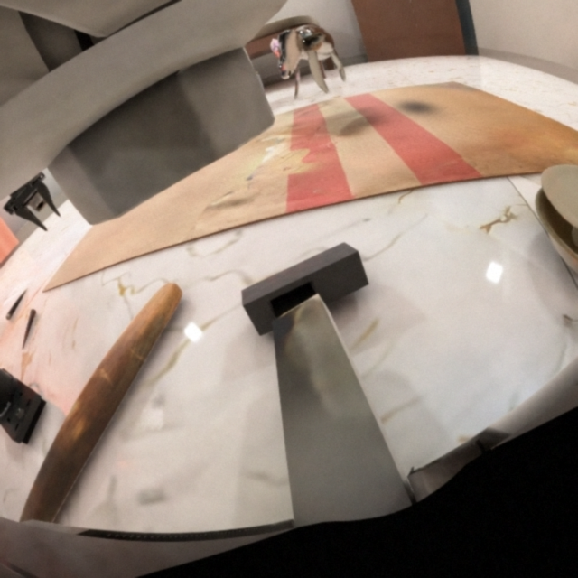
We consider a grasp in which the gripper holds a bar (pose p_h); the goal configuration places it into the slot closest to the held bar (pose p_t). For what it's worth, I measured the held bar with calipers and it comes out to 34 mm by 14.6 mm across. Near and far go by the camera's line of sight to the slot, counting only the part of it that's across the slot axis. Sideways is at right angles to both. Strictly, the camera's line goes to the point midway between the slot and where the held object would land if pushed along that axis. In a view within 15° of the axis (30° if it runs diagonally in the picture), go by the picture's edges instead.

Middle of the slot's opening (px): (294, 300)
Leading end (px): (300, 315)
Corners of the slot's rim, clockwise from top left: (267, 301), (312, 280), (320, 298), (276, 319)
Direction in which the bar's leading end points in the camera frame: [-0.10, -0.38, 0.92]
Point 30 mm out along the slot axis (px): (303, 319)
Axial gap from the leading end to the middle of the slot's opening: 23.9 mm
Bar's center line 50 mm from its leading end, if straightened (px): (321, 360)
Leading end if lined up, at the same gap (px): (301, 315)
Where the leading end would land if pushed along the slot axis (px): (293, 300)
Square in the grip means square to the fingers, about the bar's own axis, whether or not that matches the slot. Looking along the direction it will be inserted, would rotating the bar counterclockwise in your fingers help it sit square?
No
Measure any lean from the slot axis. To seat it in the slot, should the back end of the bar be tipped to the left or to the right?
right
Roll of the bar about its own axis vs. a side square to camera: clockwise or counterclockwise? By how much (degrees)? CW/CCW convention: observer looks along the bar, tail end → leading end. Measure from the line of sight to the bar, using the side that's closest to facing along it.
Counterclockwise, 17 degrees
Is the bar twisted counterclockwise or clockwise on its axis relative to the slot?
Counterclockwise
